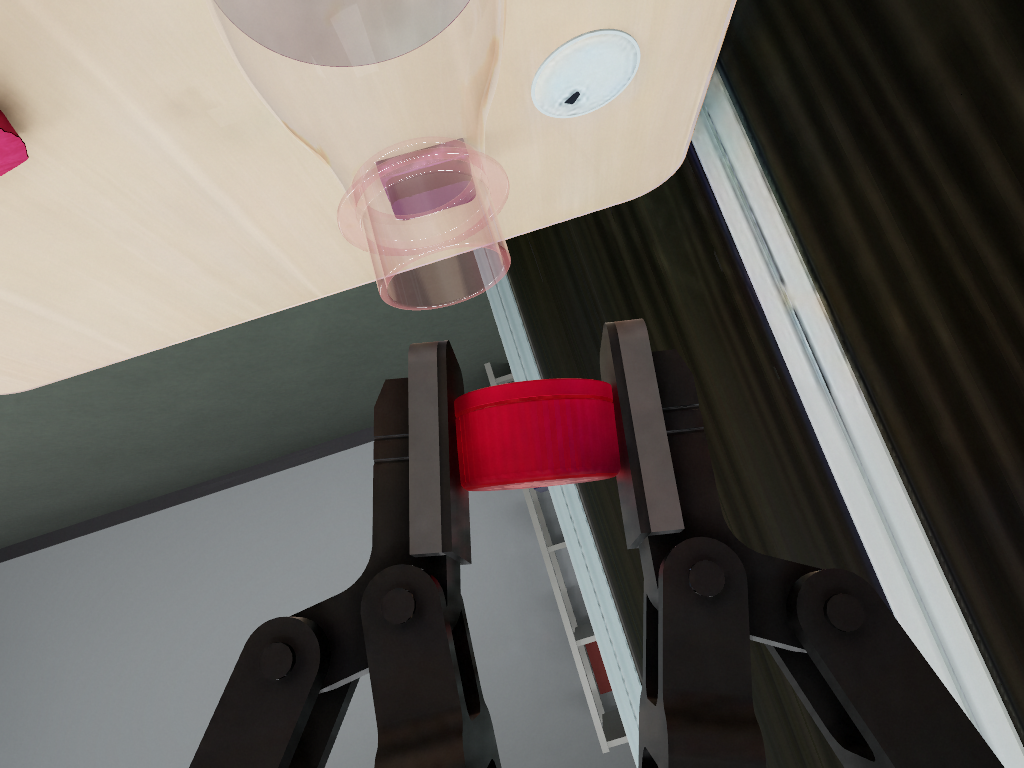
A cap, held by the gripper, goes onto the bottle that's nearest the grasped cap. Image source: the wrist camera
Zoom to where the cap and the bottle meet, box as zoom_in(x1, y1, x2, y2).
zoom_in(270, 220, 670, 620)
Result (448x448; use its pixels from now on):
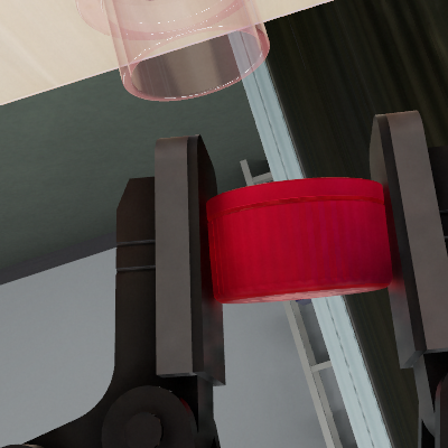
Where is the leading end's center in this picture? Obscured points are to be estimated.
[294, 197]
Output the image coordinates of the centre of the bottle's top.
[197, 67]
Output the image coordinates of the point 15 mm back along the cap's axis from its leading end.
[303, 288]
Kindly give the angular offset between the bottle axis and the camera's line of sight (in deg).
65°
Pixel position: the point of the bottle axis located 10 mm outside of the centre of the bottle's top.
[214, 122]
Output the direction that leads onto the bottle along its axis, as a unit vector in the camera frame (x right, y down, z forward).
[-0.29, -0.92, 0.25]
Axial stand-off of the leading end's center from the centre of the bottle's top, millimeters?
24 mm
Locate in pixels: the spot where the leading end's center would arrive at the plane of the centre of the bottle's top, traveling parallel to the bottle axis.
[252, 68]
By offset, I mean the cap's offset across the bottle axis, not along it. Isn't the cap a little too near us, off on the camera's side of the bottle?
No
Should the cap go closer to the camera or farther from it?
Closer
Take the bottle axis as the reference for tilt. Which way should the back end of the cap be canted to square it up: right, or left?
It should be canted right.
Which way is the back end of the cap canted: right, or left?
It's canted left.
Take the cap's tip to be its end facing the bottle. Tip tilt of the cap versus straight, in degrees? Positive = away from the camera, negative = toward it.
-3°
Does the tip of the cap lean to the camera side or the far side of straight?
It leans to the camera side, by 3°.
